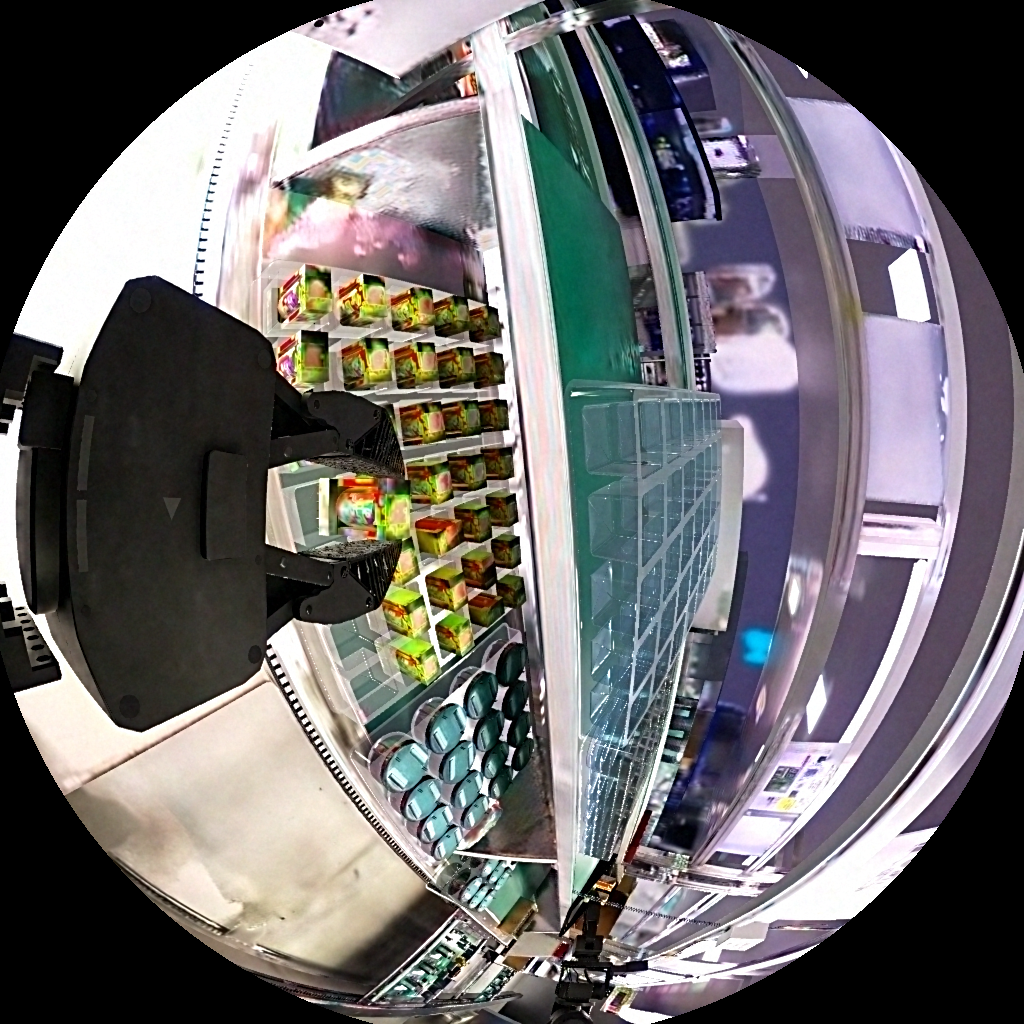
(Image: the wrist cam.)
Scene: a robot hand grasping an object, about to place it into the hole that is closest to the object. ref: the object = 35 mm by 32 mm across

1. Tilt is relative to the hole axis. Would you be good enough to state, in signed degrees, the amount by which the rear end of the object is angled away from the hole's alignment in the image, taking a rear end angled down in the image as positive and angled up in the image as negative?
-2°

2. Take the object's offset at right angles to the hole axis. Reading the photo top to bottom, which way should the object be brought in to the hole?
Toward the bottom

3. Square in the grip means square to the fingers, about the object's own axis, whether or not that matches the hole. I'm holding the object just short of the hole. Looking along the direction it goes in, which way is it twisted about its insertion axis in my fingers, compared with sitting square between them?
Counterclockwise

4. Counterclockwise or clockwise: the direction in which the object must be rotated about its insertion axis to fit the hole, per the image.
counterclockwise

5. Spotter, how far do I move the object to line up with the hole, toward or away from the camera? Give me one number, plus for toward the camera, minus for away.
-3 mm

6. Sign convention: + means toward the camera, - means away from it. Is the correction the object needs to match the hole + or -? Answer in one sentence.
The correction is -.

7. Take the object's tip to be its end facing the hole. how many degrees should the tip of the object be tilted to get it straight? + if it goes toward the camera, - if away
-10°

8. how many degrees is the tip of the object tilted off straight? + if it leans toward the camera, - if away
+10°
